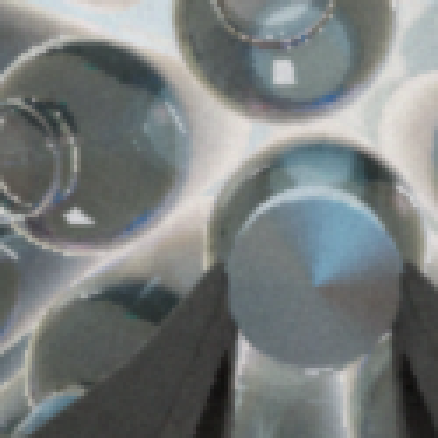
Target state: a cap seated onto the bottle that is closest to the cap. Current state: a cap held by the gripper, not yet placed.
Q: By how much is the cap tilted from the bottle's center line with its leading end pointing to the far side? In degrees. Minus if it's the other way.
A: 2
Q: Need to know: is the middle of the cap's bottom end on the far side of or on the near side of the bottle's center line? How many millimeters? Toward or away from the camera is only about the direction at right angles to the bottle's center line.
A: 11.7 mm to the near side
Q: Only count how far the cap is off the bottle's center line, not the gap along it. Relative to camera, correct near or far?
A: Far
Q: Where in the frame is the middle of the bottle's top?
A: [314, 317]
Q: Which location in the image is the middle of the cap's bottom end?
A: [313, 263]
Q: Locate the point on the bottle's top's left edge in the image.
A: [249, 314]
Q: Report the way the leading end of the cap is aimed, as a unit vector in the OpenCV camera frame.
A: [-0.01, 0.01, 1.00]
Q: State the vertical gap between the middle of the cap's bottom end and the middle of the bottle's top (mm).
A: 4.6
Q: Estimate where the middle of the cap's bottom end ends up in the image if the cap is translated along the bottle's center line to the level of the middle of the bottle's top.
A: [314, 257]
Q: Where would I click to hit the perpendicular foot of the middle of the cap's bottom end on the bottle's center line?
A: [314, 325]
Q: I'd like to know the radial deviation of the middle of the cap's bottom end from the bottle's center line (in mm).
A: 11.7
